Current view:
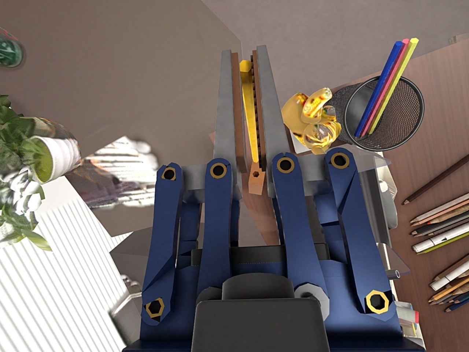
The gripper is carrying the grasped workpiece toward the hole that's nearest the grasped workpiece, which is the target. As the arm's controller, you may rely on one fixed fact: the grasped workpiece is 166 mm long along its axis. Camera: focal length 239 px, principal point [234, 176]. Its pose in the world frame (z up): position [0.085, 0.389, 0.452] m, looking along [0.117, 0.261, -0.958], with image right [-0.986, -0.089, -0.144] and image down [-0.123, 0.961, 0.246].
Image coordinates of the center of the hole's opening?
[256, 174]

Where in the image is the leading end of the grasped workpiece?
[256, 162]

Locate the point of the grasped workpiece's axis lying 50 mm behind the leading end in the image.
[254, 147]

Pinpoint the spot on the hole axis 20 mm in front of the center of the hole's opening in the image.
[256, 168]

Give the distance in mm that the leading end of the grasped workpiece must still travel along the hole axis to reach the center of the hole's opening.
Unclear from this far: about 23 to 57 mm. A closer look would settle it.

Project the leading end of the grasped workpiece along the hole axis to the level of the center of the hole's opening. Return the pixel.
[255, 176]

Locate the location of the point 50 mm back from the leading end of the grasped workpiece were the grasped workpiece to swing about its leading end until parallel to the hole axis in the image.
[257, 142]

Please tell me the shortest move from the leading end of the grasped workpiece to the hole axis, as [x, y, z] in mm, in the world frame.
[0.0, -2.8, -1.9]

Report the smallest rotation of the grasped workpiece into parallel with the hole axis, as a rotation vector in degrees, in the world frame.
[7, -2, -1]

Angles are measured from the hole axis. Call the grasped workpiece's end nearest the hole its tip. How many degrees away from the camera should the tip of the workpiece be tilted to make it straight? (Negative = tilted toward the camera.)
-6°

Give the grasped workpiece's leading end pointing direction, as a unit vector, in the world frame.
[-0.03, 0.46, -0.89]

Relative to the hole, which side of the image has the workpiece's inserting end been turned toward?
Right

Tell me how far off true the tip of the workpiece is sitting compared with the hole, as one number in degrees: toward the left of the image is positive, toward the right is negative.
-3°
